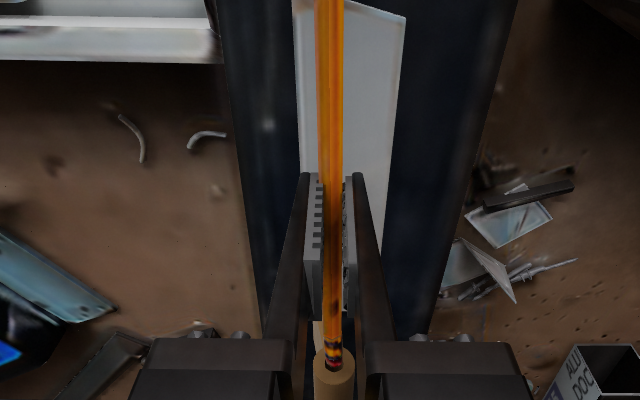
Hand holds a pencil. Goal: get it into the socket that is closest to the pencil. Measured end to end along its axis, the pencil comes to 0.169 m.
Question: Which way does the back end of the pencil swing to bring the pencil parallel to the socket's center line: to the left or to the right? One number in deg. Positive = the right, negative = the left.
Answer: +1
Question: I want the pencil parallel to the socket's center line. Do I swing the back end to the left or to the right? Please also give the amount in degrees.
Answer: right, 1°
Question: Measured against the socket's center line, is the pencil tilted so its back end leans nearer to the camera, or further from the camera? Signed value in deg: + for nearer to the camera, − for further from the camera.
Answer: 0
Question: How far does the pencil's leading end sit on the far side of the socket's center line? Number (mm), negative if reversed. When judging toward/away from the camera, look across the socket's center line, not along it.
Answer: -6.3
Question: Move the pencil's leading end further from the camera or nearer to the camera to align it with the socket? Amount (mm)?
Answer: further, 6.3 mm
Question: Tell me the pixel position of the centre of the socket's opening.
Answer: [334, 363]
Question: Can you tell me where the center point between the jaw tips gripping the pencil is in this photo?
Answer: [331, 202]
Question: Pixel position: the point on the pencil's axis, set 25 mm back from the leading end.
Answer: [333, 328]
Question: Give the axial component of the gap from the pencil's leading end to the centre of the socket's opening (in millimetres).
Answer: 12.2 mm
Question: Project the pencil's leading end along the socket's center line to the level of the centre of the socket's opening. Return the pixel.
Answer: [333, 375]
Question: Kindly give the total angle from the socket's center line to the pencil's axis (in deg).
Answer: 1°
